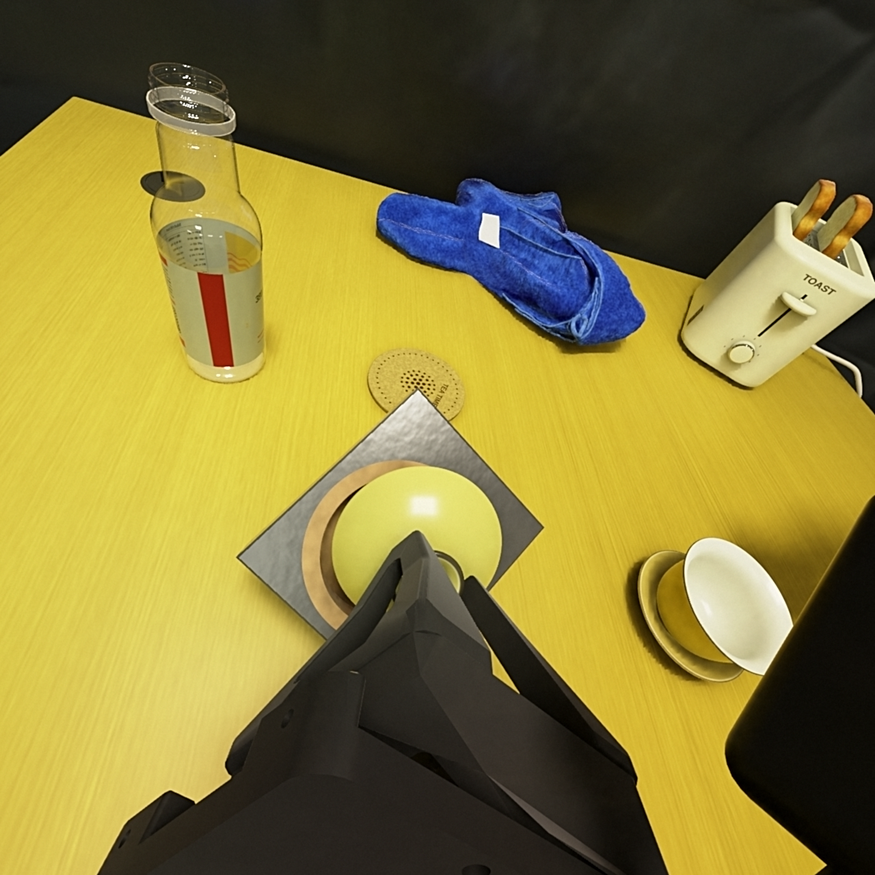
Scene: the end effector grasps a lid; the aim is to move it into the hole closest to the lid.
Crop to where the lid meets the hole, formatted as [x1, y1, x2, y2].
[260, 380, 610, 730]
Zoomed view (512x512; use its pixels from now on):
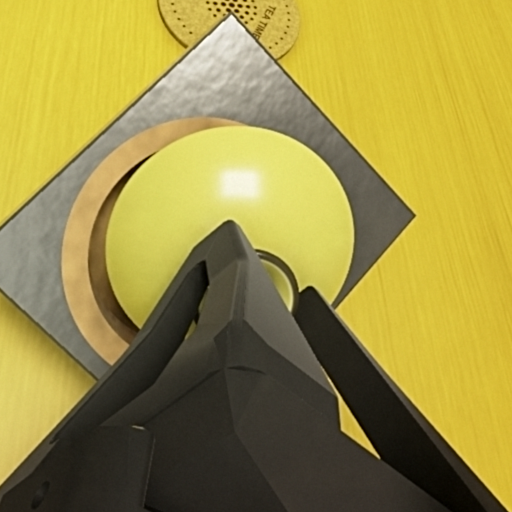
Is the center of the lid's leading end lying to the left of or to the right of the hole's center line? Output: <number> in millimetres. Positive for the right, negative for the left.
4
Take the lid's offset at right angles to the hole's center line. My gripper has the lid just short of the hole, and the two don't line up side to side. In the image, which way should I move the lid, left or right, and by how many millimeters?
Left, 4 mm
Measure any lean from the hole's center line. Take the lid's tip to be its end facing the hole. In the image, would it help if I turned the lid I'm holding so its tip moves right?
No
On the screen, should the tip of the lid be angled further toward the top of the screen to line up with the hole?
No
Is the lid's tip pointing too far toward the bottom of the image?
No
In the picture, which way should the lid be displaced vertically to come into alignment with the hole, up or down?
Down
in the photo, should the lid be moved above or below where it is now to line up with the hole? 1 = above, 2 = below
2
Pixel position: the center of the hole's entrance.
[202, 251]
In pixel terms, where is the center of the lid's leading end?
[232, 245]
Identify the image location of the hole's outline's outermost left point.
[87, 258]
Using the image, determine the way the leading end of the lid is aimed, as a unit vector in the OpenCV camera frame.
[-0.15, -0.19, 0.97]
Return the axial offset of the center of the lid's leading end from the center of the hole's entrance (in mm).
30
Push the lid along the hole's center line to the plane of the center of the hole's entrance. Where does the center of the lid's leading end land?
[213, 227]
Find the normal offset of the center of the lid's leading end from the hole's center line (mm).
9
